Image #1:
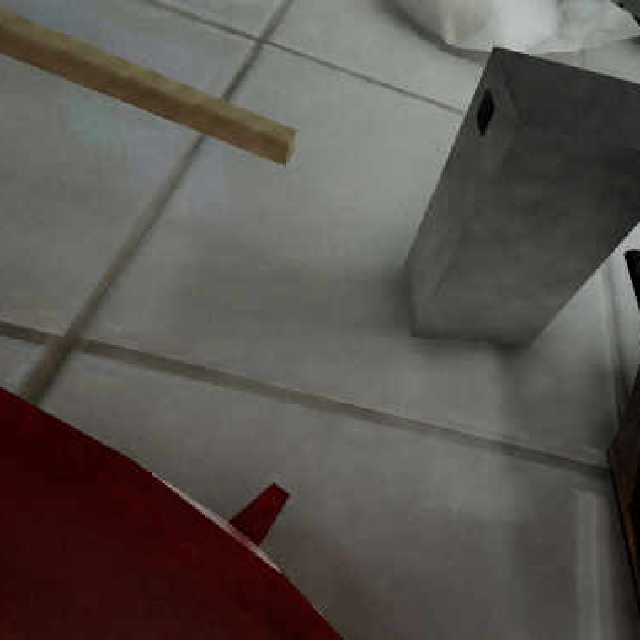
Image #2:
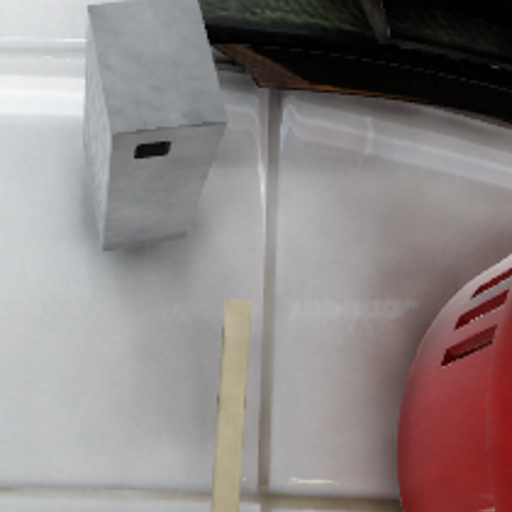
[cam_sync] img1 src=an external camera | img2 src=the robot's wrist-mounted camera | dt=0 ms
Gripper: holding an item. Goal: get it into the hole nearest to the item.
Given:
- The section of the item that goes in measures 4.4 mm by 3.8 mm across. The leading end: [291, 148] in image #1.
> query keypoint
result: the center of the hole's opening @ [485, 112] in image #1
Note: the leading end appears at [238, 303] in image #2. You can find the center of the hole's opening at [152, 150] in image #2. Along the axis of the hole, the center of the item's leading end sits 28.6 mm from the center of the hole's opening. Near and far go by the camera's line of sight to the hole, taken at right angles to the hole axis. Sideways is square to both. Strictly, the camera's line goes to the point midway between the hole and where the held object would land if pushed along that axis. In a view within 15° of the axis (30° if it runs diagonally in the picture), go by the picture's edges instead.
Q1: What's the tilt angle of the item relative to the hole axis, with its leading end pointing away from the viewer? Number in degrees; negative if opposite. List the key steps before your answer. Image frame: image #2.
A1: If it were straight, the item would be seen about 75° from end-on
It's seen about 69° from end-on
Its back end leans 75 - 69 = 6° toward the viewer, so its leading end points away from the viewer
Final answer: +6

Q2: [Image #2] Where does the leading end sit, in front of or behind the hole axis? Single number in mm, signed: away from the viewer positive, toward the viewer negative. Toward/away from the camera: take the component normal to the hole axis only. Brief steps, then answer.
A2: Image #2: leading end at [238, 303], hole at [152, 150]
Image #1: leading end at [291, 148], hole at [485, 112]
Let g be the gap along the axis, d the offset away from image #2's camera, and s the offset to the right in image #2
s ≈ 8.6 mm
In image #2 it looks 28.4 mm out along the axis: 0.88 g + 0.47 d - 0.02 s = 28.4
In image #1 it looks 9.4 mm across the axis (down is positive): 0.95 d + 0.31 s = 9.4
Solving: g = 28.7 mm, d = 7.1 mm
Final answer: +7.1

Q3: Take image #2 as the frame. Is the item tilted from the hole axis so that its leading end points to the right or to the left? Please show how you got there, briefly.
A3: Leading end at [238, 303]
20 mm back along its center line: [230, 416]
If it were straight, that would be at [262, 416]
The difference has a component of 31.6 px to the left
At about 6.1 px/mm, that's 31.6 / 6.1 = 5.2 mm
Its back end leans asin(5.2 / 20) = 15° that way, so its leading end points to the right
Final answer: Right
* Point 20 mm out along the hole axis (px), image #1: [357, 84]
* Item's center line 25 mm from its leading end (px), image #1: [98, 70]
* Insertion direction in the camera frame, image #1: [0.95, 0.06, 0.31]
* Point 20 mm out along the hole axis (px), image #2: [174, 254]
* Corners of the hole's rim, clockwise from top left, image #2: [136, 144], [171, 140], [168, 155], [133, 159]
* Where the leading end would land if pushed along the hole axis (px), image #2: [205, 156]
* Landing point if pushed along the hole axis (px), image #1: [483, 181]

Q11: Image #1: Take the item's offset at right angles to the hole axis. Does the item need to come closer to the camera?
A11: No.

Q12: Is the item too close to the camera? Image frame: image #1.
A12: Yes.

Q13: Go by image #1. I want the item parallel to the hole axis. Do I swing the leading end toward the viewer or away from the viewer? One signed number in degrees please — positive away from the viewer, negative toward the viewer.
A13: +12
